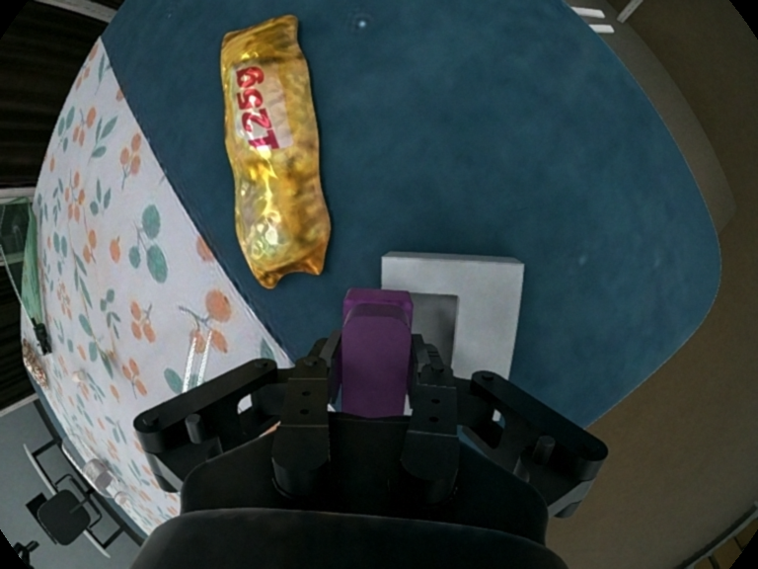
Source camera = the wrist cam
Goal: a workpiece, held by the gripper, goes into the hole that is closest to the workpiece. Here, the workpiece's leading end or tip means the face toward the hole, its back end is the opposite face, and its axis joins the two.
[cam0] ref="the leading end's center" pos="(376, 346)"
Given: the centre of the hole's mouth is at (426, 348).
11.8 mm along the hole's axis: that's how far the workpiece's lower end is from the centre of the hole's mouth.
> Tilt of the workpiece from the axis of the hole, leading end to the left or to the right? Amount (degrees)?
Left, 11 degrees

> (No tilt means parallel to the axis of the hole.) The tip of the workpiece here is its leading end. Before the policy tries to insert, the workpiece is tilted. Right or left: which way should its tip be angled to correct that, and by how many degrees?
Right, 11 degrees

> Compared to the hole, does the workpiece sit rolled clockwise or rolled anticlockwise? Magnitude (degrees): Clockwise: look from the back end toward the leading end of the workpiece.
Clockwise, 2 degrees

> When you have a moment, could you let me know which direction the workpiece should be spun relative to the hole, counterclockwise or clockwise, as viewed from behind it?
Counterclockwise

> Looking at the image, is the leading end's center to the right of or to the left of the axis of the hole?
Left

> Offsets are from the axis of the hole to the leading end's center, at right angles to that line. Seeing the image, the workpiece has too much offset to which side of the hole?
The left

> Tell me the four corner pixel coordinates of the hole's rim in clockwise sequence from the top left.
(399, 291), (459, 295), (449, 398), (396, 393)

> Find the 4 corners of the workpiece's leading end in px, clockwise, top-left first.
(348, 287), (410, 290), (401, 396), (346, 393)

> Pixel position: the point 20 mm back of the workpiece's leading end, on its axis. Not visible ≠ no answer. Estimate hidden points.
(375, 363)

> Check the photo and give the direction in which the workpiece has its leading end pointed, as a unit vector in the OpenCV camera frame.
[0.02, -0.23, 0.97]

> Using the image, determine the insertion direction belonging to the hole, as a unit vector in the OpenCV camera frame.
[0.21, -0.21, 0.96]

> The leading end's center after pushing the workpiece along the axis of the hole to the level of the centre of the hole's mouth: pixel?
(380, 338)

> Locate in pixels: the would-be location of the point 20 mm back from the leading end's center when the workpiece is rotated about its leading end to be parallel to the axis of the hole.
(367, 362)

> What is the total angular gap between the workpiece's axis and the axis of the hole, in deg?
11 degrees
